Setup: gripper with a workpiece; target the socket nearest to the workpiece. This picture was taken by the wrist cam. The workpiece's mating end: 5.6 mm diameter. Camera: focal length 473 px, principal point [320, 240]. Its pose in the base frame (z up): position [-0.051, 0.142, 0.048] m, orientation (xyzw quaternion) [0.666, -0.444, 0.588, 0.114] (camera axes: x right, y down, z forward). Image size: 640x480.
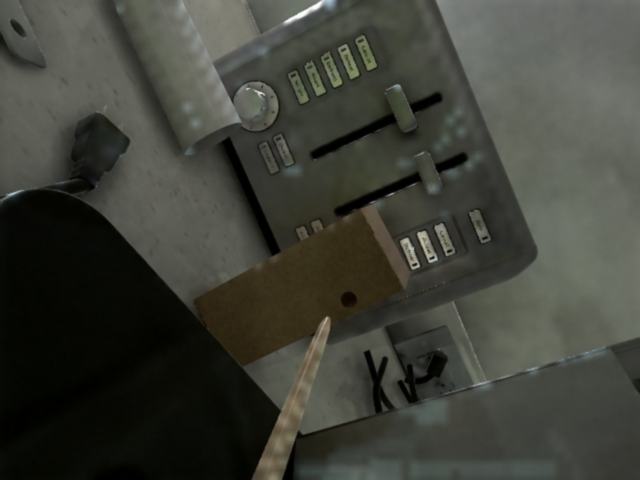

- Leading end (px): [327, 318]
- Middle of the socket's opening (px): [348, 299]
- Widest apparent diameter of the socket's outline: 17 px
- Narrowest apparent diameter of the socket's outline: 15 px
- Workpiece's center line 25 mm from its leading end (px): [320, 337]
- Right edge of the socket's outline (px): [356, 300]
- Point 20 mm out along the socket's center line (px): [340, 309]
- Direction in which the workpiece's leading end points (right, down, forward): [0.13, -0.15, 0.98]
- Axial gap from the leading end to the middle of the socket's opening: 30.0 mm
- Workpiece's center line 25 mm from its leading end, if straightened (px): [313, 335]
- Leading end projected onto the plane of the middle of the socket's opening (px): [341, 302]
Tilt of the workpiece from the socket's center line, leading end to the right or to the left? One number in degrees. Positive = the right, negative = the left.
-7
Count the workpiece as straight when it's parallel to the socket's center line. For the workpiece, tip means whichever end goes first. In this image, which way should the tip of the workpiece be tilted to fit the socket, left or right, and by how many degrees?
Right, 7 degrees
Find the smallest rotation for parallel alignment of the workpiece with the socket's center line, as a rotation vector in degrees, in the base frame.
[-4, -4, -4]
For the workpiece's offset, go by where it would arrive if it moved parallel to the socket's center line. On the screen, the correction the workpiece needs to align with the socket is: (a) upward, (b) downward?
(a) upward
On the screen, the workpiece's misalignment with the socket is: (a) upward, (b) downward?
(b) downward
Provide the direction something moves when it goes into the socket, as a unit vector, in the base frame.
[0.72, -0.69, 0.00]
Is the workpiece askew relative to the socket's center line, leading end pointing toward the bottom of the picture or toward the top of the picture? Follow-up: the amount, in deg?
1 deg up
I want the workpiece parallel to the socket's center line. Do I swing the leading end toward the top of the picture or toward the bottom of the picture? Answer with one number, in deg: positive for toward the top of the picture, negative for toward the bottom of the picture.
-1
